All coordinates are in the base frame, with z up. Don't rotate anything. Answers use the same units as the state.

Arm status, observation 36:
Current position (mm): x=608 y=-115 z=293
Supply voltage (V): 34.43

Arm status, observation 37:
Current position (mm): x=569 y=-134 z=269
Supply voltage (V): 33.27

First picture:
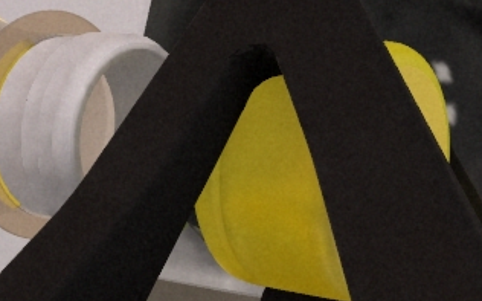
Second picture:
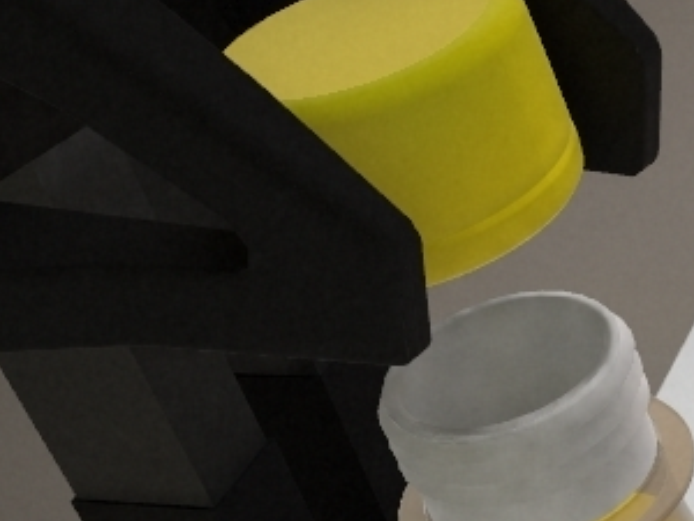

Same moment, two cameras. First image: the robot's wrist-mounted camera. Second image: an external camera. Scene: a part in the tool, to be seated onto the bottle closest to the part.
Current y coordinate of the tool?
-134 mm
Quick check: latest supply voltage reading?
33.27 V
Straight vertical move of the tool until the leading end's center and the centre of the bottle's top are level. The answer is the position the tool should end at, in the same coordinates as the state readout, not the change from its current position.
x=569 y=-134 z=250
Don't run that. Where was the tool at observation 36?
x=608 y=-115 z=293
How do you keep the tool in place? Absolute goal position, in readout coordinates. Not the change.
x=569 y=-134 z=269
